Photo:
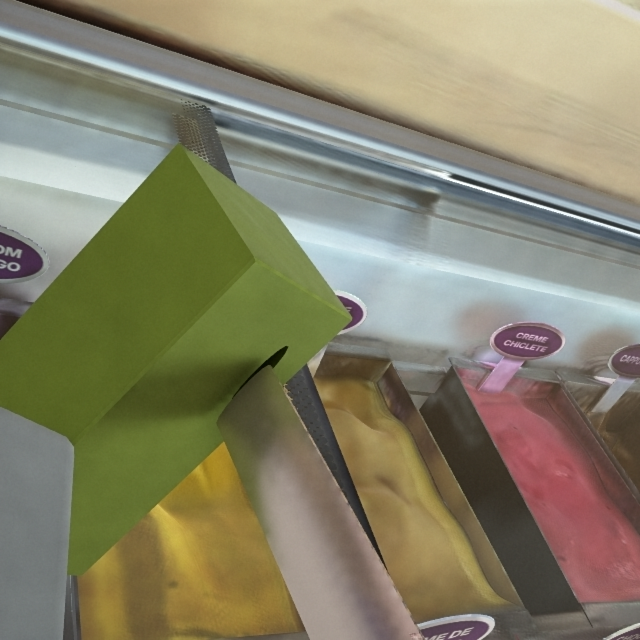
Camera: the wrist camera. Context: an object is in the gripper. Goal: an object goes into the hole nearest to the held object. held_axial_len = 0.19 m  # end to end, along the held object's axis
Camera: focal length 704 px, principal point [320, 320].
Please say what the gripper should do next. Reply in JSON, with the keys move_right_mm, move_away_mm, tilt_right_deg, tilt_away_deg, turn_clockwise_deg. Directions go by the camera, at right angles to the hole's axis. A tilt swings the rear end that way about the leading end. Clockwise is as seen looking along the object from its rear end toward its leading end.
{"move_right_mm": 4.5, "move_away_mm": 0.4, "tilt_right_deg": 1, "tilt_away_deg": 10, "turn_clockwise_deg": 0}
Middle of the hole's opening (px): [258, 375]
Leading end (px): [243, 394]
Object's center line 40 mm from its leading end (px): [326, 562]
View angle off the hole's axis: 56 degrees
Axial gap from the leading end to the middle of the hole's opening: 2 mm
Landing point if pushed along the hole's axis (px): [238, 385]
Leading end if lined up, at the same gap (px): [264, 384]
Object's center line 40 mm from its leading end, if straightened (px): [341, 574]
